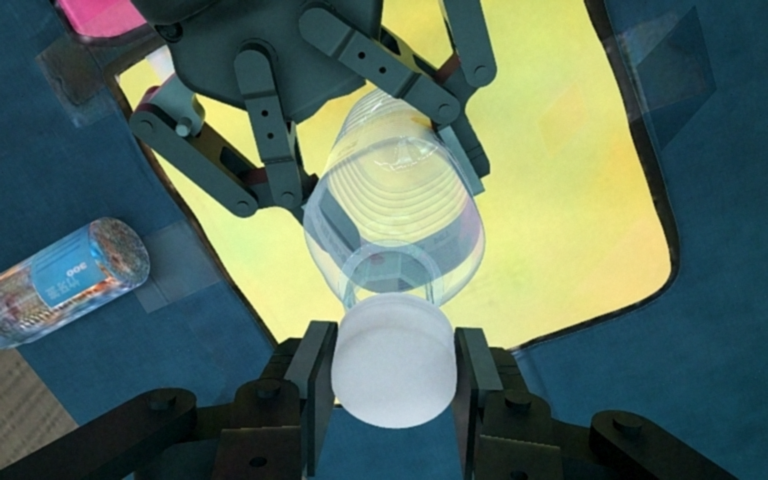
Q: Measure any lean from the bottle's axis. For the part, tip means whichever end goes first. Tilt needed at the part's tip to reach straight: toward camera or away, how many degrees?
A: Away, 5°

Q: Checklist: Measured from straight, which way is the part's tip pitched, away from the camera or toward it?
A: The tip is pitched 5° toward the camera.

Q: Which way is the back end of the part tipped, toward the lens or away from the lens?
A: Away from the lens

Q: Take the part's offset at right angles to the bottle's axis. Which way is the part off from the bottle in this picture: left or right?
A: right

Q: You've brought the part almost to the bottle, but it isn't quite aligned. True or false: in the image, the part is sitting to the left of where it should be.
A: False

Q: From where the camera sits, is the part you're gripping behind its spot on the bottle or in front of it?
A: Behind

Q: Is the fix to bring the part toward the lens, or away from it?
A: Toward the lens, 4.3 mm.

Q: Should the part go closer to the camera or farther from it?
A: Closer
